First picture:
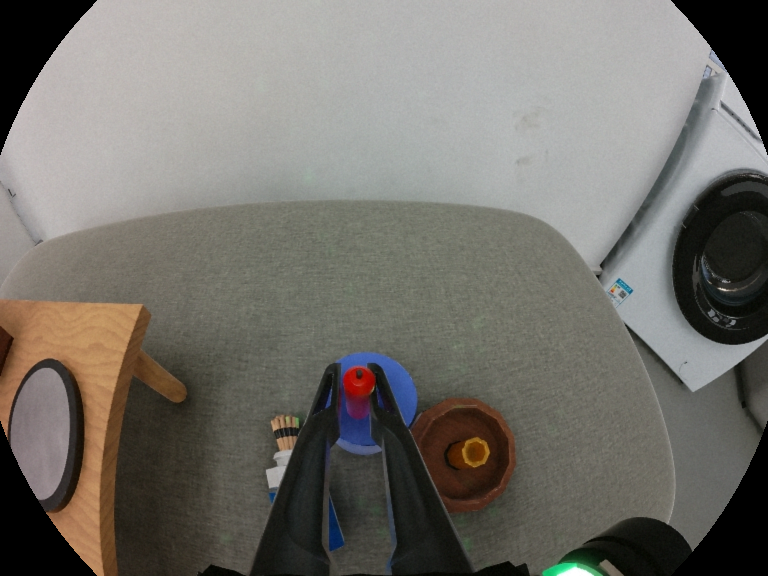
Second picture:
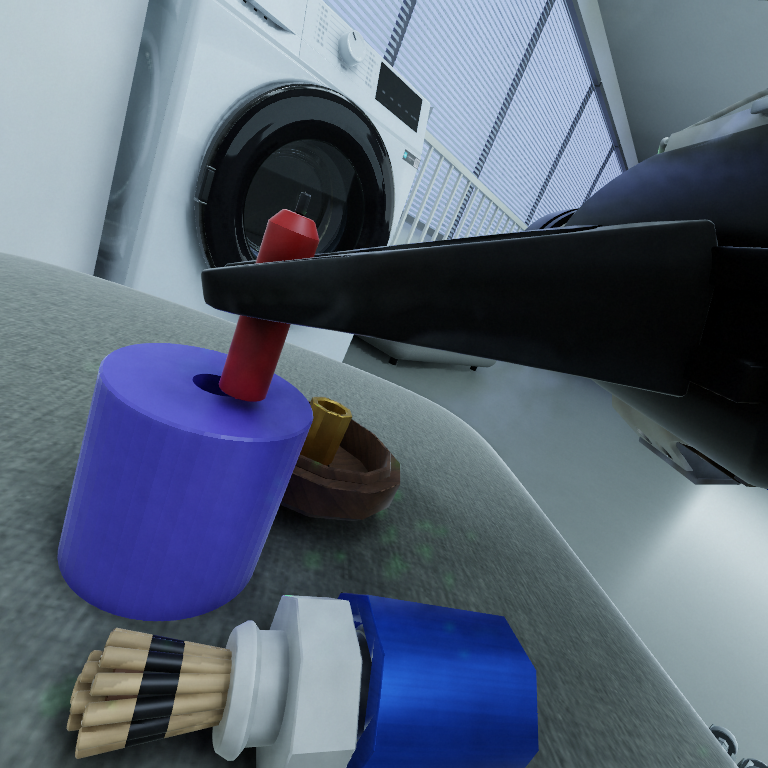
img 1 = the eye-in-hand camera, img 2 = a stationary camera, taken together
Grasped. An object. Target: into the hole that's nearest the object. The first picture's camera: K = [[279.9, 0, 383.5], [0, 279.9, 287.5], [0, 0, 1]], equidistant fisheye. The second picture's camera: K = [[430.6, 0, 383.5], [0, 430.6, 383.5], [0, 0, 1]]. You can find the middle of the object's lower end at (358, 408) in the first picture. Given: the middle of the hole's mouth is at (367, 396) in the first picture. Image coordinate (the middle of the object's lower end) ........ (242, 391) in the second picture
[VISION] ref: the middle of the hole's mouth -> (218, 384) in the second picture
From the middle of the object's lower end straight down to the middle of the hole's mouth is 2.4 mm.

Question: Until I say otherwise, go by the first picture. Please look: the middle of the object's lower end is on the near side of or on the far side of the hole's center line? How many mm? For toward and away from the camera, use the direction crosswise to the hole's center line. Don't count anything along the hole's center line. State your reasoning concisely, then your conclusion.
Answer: The first picture: leading end at (358, 408), hole at (367, 396)
The second picture: leading end at (242, 391), hole at (218, 384)
Let g be the gap along the axis, d the offset away from the first picture's camera, and s the offset to the right in the first picture
s ≈ -3.2 mm
In the first picture it looks -5.7 mm out along the axis: 0.29 g + 0.96 d + 0.04 s = -5.7
In the second picture it looks 0.1 mm out along the axis: 0.92 g + 0.14 d + 0.36 s = 0.1
Solving: g = 2.4 mm, d = -6.5 mm
Final answer: Near side, 6.5 mm
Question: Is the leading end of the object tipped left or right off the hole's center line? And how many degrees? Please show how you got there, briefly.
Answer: Leading end at (358, 408)
30 mm back along its center line: (359, 385)
If it were straight, that would be at (360, 385)
The difference has a component of 1.5 px left
At about 3.05 px/mm, that's 1.5 / 3.05 = 0.5 mm
Its top leans asin(0.5 / 30) = 1° that way, so its leading end points right
Final answer: Right, 1 degree
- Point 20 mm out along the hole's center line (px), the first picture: (370, 381)
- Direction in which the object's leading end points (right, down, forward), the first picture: [-0.09, 0.63, 0.77]
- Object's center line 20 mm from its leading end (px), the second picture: (270, 303)
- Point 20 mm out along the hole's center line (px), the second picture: (244, 300)
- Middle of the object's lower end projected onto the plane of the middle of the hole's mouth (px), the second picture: (239, 400)
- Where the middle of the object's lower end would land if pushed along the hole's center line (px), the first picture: (358, 409)
